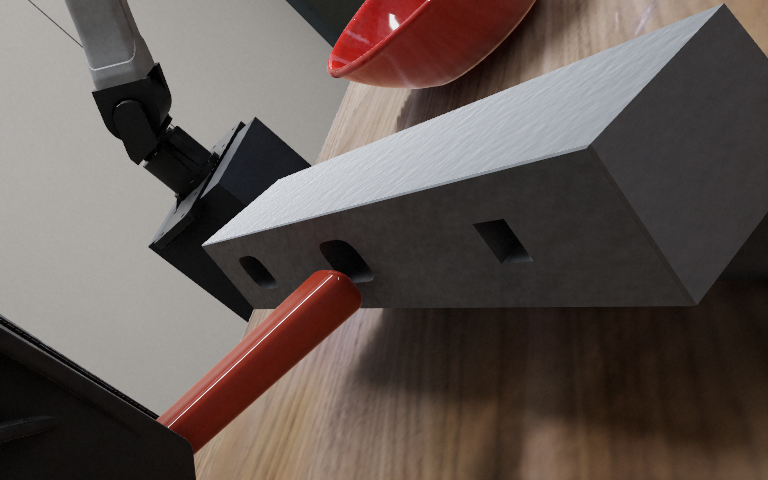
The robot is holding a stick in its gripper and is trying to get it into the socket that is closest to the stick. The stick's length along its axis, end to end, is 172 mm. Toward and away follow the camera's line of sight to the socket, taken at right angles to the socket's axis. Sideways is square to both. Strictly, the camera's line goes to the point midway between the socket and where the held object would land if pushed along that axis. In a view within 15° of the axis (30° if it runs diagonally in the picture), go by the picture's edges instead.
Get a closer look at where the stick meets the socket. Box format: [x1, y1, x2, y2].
[140, 110, 510, 480]
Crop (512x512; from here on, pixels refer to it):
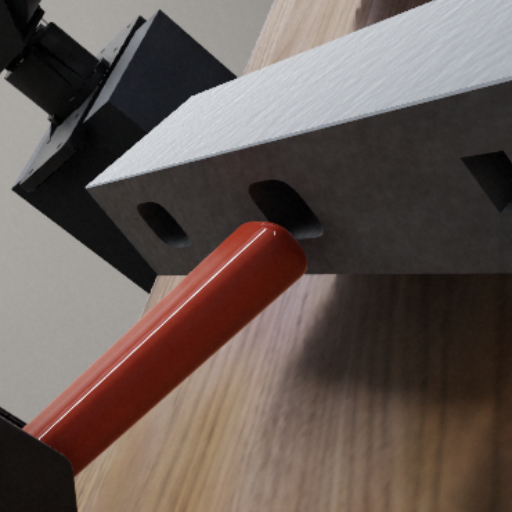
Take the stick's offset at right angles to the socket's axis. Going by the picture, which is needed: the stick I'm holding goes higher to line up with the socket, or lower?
higher
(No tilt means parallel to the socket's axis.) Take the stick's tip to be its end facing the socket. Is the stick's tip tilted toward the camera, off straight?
Yes.
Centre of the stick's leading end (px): x=284, y=238
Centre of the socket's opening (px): x=284, y=209
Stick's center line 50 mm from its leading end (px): x=91, y=417
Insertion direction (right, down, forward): [0.66, -0.63, 0.41]
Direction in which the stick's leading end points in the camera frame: [0.69, -0.64, 0.33]
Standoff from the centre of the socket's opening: 3.8 mm
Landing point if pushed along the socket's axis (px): x=297, y=225
